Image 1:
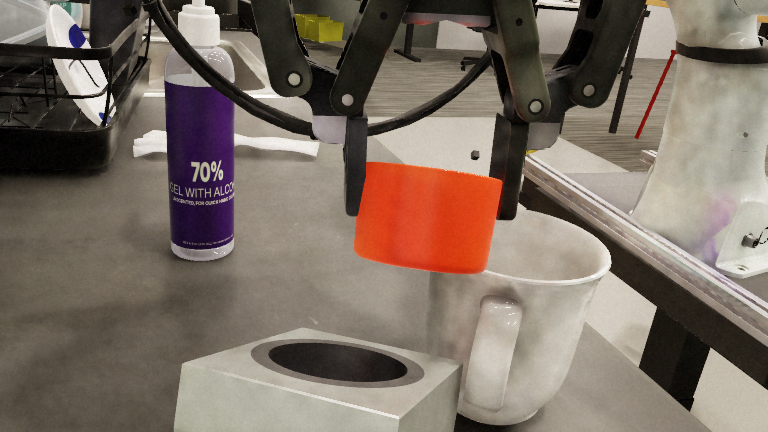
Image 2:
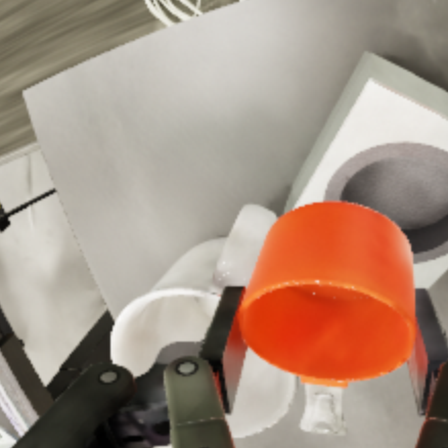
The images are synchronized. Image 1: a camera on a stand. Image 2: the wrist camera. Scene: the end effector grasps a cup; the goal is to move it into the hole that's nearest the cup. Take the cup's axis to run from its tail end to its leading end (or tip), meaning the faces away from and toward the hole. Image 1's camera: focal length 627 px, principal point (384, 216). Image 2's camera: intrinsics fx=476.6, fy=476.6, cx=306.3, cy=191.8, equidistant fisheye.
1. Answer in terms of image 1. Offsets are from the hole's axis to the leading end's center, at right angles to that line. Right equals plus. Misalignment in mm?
26.0 mm
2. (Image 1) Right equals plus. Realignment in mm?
-26.0 mm
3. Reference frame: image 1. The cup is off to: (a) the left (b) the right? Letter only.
b
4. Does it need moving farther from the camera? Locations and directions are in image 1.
Yes.
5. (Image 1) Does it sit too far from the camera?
No.
